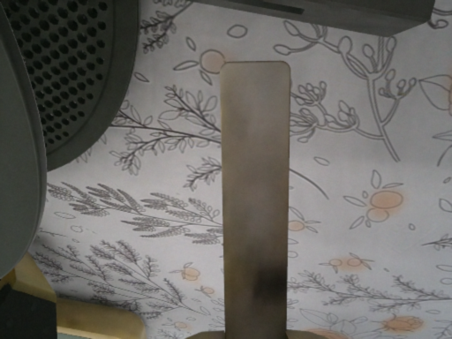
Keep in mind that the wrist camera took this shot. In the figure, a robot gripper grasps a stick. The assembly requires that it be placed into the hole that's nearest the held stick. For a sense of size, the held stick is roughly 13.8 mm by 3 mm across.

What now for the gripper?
Swing the stick's back end 11 degrees left, pivoting on its leading end. Roll it 2 degrees counterclockwise, as seen from its back end. Shift the stick 0.1 cm left and 0.3 cm towards the camera. Then push it straight in.
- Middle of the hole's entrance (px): [261, 4]
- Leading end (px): [254, 61]
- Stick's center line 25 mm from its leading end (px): [255, 185]
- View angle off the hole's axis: 78 degrees
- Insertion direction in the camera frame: [0.18, -0.96, -0.20]
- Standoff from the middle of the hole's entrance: 1.0 cm
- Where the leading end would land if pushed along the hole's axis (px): [265, 8]
